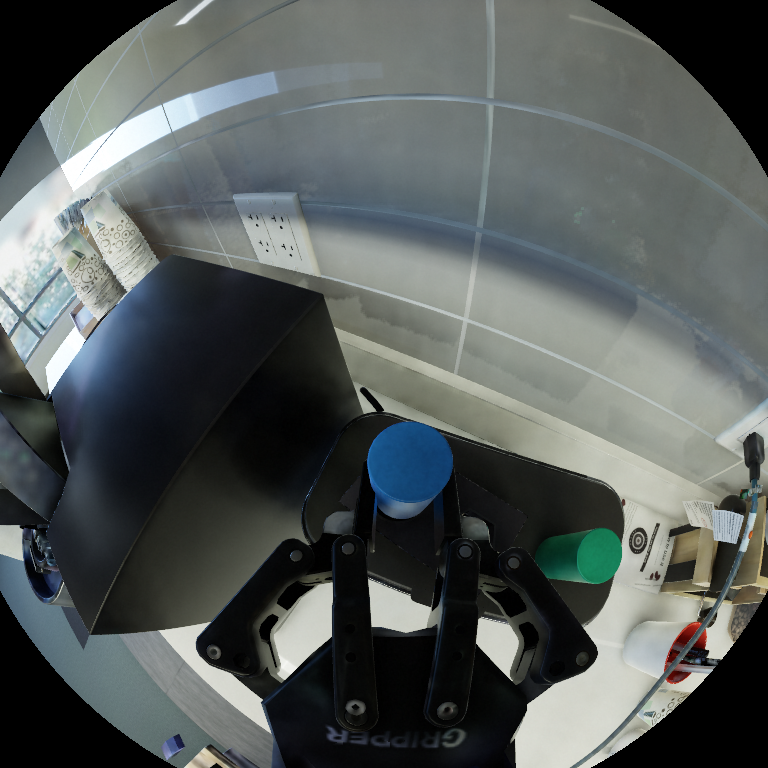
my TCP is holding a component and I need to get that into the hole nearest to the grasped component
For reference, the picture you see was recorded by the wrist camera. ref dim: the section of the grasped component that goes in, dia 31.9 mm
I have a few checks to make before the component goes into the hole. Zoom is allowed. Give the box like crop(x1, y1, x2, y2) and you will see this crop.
crop(320, 410, 460, 550)
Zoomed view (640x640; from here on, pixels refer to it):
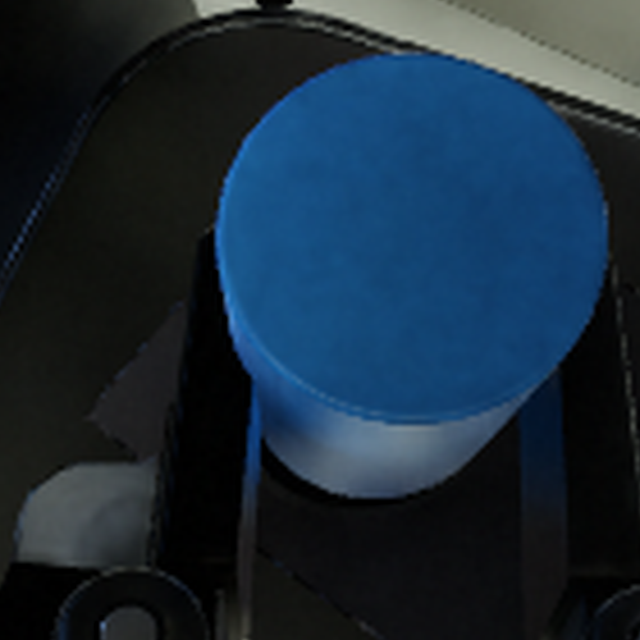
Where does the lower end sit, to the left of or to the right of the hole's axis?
Right
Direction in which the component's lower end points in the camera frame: [0.01, 0.51, 0.86]
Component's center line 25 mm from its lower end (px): [389, 329]
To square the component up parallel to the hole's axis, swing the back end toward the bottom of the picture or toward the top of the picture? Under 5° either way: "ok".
ok
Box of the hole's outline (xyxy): [227, 252, 492, 507]
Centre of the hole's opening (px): [360, 377]
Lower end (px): [376, 371]
